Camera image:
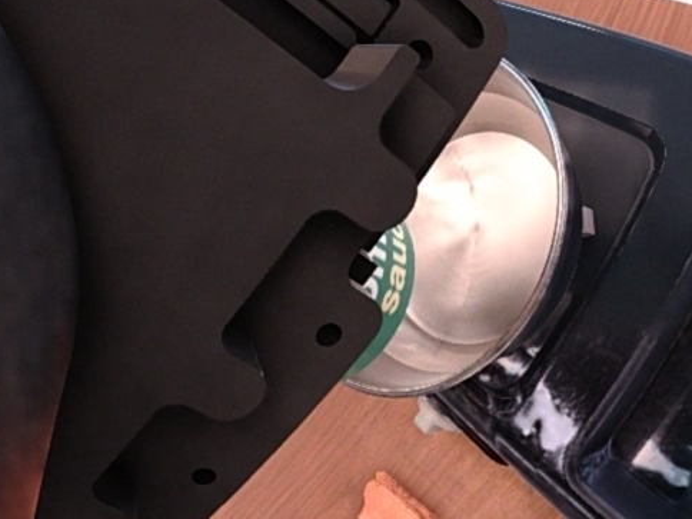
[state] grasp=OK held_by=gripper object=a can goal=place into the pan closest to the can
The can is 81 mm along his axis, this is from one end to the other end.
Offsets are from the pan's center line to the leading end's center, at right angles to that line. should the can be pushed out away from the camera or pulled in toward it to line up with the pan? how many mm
pulled in toward the camera, 7.0 mm
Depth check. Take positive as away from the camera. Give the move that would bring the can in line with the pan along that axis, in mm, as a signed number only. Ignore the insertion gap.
-7.0
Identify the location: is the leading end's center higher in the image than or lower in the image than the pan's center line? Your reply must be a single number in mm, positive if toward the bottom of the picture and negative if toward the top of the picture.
28.6
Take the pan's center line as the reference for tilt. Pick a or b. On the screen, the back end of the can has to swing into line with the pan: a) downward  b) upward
a
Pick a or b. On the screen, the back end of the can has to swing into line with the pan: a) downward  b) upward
a
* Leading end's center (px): (326, 286)
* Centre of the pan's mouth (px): (394, 211)
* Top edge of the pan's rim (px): (429, 48)
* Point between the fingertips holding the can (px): (166, 206)
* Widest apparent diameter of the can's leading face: 207 px
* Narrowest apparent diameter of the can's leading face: 149 px
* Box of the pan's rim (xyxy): [280, 48, 555, 388]
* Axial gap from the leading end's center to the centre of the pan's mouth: 14.3 mm
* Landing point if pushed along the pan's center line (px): (356, 292)
